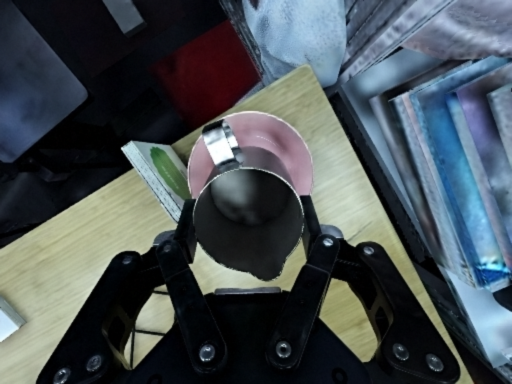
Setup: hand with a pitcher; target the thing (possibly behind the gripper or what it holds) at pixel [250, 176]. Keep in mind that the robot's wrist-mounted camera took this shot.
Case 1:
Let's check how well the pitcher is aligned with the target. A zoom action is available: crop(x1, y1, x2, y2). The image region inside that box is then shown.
crop(110, 50, 400, 340)
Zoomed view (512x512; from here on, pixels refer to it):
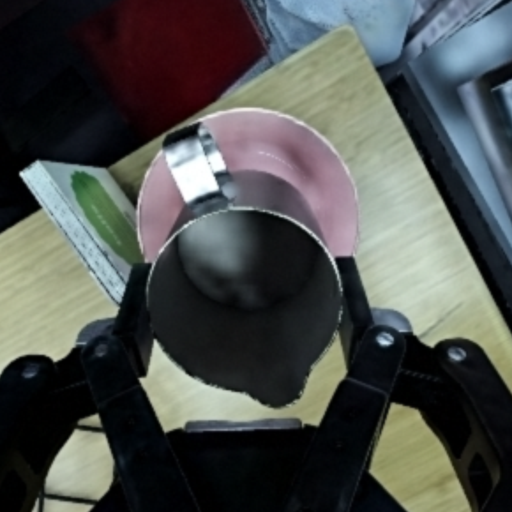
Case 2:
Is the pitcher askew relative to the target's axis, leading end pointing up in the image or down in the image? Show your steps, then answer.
Leading end at (247, 243)
50 mm back along its center line: (246, 273)
If it were straight, that would be at (244, 258)
The difference has a component of 15.9 px down in the image
At about 2.34 px/mm, that's 15.9 / 2.34 = 6.8 mm
Its back end leans asin(6.8 / 50) = 8° that way, so its leading end points up in the image
Final answer: up
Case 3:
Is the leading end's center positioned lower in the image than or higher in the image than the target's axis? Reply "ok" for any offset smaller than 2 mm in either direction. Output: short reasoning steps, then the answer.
Leading end at (247, 243), target at (248, 223)
Gap along the axis ≈ 13.1 mm
Pushed straight in, it lands at (248, 240)
Its miss has a component of 16.8 px down in the image
Scale that way ≈ 1.78 px/mm
Offset = 16.8 / 1.78 = 9.4 mm
Final answer: lower
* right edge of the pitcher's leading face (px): (320, 243)
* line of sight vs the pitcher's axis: 15°
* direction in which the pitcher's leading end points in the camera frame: [-0.01, -0.28, 0.96]
